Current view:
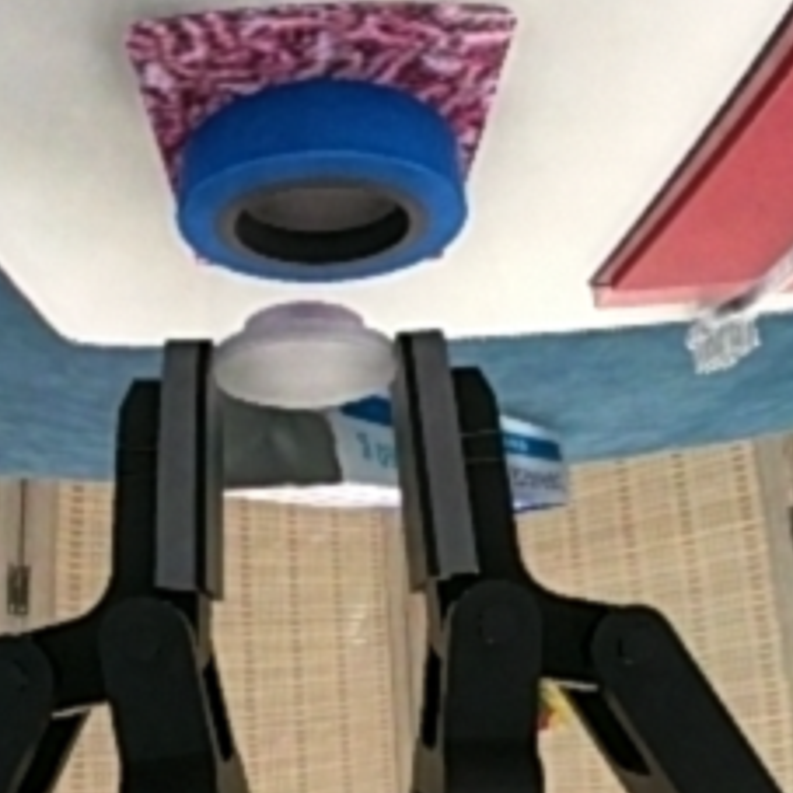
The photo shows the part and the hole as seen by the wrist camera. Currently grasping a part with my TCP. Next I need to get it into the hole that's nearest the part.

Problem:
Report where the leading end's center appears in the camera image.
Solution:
(303, 328)
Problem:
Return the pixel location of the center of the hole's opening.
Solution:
(322, 229)
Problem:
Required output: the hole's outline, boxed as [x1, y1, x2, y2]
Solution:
[233, 187, 410, 264]
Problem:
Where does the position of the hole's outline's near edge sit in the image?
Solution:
(322, 187)
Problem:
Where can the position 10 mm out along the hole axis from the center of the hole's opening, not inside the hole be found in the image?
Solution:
(324, 283)
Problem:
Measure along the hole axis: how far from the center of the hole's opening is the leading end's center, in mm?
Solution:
18.8 mm
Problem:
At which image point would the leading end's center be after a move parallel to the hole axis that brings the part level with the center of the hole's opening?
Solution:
(301, 222)
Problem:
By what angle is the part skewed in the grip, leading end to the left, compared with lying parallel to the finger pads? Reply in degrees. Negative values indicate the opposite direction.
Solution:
-0.3
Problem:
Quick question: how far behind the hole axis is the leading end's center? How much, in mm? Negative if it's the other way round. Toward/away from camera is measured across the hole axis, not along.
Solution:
-3.1
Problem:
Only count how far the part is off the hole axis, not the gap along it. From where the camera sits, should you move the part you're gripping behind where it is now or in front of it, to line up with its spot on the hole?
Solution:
Behind
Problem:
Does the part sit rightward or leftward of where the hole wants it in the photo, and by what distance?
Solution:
Leftward, 3.5 mm
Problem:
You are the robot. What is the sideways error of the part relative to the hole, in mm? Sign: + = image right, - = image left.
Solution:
-3.5 mm
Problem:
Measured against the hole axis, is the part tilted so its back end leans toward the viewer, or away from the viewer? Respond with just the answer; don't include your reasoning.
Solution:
toward
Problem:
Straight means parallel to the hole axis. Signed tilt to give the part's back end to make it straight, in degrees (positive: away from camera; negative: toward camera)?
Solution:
+5.8°
